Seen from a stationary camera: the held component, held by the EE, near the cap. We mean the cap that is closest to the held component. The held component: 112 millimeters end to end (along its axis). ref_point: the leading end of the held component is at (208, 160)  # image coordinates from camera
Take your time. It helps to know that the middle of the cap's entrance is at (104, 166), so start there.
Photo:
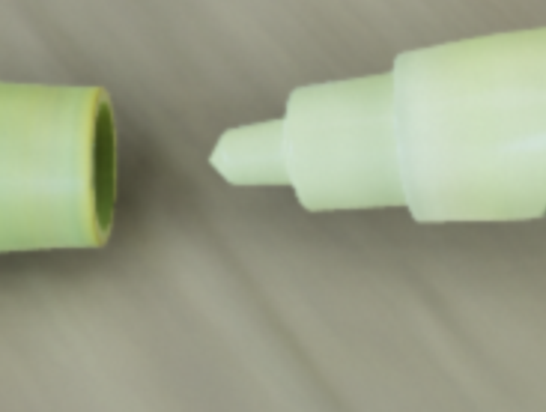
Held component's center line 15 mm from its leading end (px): (365, 142)
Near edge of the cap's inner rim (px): (92, 166)
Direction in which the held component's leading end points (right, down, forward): [-0.99, 0.11, 0.03]
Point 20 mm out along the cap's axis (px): (310, 165)
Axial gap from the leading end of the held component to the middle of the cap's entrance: 1.07 cm
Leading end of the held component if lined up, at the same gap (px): (215, 166)
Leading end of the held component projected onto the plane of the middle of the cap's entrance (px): (91, 160)
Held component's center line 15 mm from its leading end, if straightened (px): (368, 159)

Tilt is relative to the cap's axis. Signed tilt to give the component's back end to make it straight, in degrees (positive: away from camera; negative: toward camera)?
+12°

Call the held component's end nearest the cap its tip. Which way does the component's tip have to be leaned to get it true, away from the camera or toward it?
Toward

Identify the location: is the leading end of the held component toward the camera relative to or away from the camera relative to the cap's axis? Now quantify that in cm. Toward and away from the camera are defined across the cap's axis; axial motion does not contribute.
Toward, 0.72 cm

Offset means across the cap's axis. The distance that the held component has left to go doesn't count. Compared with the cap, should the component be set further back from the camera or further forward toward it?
Further back

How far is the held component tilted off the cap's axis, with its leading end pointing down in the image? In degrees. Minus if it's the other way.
6
